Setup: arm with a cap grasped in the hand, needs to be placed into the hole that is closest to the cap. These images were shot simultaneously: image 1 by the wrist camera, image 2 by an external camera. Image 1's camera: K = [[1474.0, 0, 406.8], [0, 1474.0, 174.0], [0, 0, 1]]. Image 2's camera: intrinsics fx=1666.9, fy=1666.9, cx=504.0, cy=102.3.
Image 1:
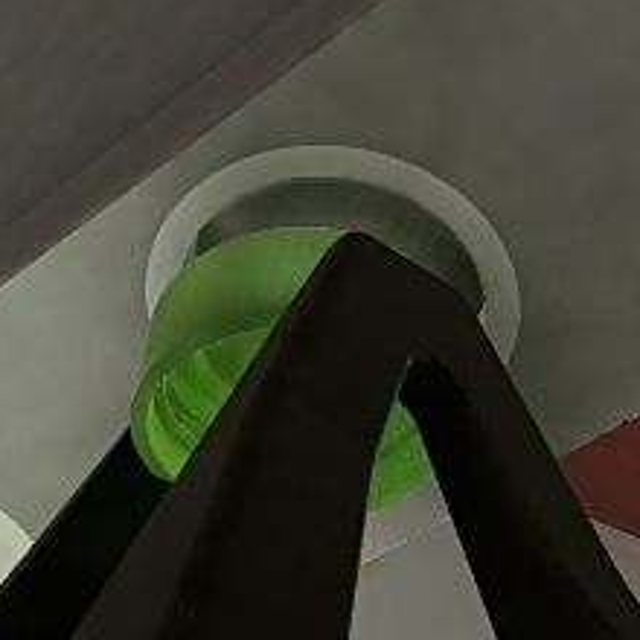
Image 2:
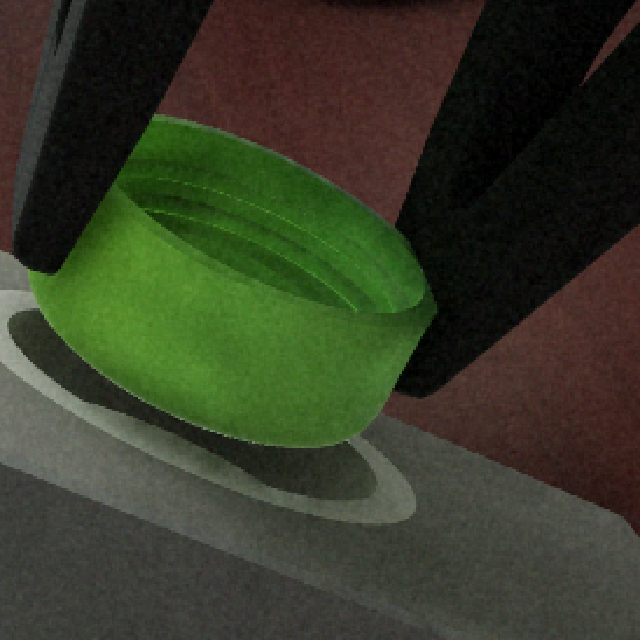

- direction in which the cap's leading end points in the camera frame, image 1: [-0.02, -0.65, 0.76]
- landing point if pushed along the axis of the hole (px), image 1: [308, 305]

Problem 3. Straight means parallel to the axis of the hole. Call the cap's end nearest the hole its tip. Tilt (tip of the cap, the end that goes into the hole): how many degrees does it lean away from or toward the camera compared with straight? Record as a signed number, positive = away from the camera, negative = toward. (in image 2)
12°

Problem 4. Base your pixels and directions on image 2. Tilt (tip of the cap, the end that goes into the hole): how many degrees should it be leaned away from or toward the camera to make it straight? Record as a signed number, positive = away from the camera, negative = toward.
-12°
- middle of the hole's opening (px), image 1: [330, 308]
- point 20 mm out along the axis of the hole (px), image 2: [306, 178]

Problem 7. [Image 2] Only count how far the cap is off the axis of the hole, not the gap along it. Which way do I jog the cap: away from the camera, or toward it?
toward
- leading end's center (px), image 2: [200, 343]
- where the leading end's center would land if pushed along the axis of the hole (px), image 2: [179, 387]
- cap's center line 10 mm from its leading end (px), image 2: [254, 240]
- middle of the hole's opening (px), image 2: [197, 400]
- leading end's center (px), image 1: [301, 328]
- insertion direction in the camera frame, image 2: [-0.44, 0.90, 0.01]

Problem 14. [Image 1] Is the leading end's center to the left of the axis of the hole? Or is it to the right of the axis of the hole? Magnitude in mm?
left, 2.2 mm
